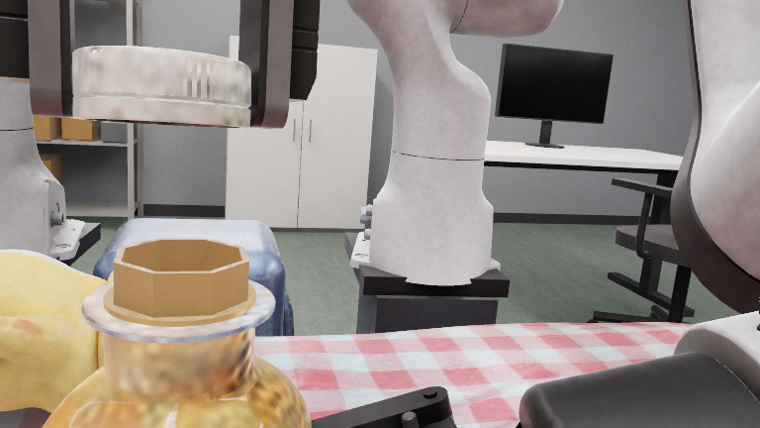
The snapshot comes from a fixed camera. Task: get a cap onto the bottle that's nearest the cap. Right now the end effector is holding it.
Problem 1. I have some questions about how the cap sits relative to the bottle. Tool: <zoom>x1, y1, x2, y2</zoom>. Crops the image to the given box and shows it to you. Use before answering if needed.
<zoom>0, 10, 320, 330</zoom>
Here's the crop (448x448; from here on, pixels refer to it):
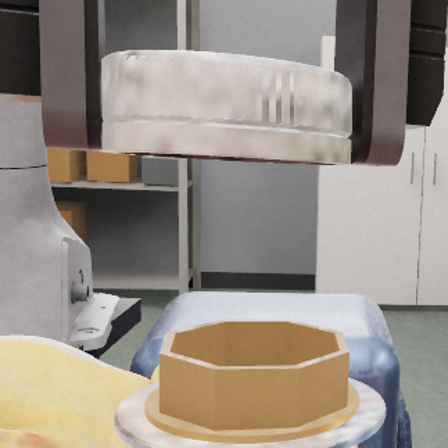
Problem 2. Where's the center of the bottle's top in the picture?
(256, 341)
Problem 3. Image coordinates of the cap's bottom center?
(230, 159)
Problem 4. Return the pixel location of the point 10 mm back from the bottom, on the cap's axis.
(231, 91)
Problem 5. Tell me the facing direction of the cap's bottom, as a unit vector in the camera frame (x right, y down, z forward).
[-0.05, 0.99, 0.11]
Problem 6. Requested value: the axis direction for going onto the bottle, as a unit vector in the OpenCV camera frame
[-0.08, 0.98, 0.20]
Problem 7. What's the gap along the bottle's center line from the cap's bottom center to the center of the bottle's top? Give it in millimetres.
29.3 mm
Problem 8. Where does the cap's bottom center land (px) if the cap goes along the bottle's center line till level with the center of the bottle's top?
(229, 345)
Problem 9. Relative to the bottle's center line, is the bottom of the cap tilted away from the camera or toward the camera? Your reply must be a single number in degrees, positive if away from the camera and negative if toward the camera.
-6
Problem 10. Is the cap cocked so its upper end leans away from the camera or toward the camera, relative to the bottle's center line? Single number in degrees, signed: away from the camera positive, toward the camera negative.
6
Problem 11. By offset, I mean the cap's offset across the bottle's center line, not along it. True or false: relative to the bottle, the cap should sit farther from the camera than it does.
True
